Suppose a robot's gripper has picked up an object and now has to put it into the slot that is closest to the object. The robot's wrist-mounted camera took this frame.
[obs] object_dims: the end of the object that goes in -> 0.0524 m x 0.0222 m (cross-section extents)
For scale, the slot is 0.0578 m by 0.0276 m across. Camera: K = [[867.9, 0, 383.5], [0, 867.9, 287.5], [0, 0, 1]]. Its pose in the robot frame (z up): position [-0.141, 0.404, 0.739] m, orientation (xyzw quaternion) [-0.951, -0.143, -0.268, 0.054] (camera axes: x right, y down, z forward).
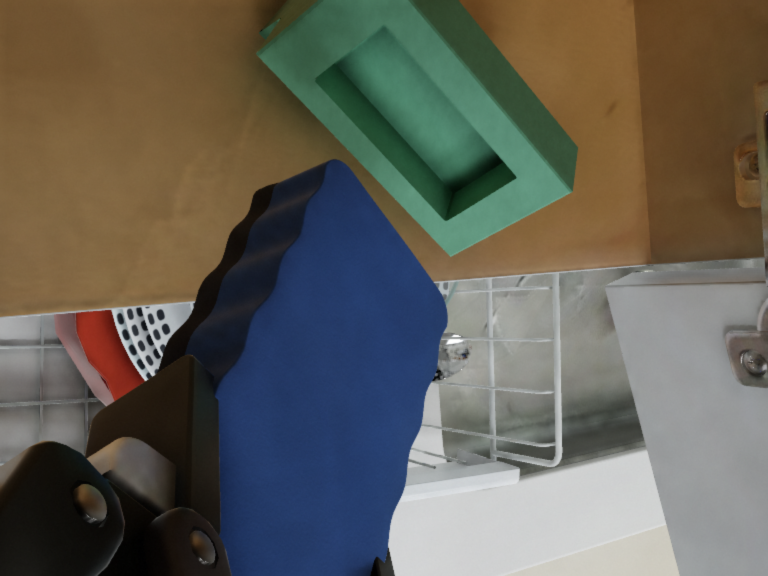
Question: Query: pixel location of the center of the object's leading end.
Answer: (361, 245)
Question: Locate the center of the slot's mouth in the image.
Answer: (417, 130)
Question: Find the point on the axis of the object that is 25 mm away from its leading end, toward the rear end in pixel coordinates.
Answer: (331, 318)
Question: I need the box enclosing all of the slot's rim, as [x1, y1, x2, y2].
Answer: [312, 24, 519, 221]
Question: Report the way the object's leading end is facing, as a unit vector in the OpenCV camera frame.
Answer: [0.24, -0.67, 0.70]
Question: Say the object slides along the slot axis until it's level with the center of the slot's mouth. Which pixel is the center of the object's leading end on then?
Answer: (405, 133)
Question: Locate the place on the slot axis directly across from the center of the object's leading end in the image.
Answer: (375, 243)
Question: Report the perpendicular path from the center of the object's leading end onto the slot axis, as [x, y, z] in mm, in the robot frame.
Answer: [1.8, 0.9, 2.9]
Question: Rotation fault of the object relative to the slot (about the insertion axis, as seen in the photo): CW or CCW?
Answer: CW
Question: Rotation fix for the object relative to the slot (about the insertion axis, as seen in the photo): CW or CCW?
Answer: CCW
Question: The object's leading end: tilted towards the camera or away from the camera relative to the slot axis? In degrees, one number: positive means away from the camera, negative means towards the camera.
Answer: -1.3
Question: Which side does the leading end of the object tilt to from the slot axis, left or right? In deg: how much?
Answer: 0.7° right
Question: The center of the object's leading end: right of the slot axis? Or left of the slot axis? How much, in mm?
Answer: 2.9 mm left
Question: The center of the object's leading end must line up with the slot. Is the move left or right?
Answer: Right
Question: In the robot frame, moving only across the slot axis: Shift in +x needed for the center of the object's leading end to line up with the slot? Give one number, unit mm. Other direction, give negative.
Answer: 1.8
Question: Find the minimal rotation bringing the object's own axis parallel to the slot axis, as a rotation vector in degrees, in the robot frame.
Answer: [-1, 1, 0]
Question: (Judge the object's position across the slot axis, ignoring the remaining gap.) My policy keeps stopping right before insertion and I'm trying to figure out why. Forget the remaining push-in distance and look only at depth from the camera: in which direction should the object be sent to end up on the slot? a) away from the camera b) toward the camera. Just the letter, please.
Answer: b
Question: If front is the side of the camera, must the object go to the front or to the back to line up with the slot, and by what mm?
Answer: To the front, 2.2 mm.
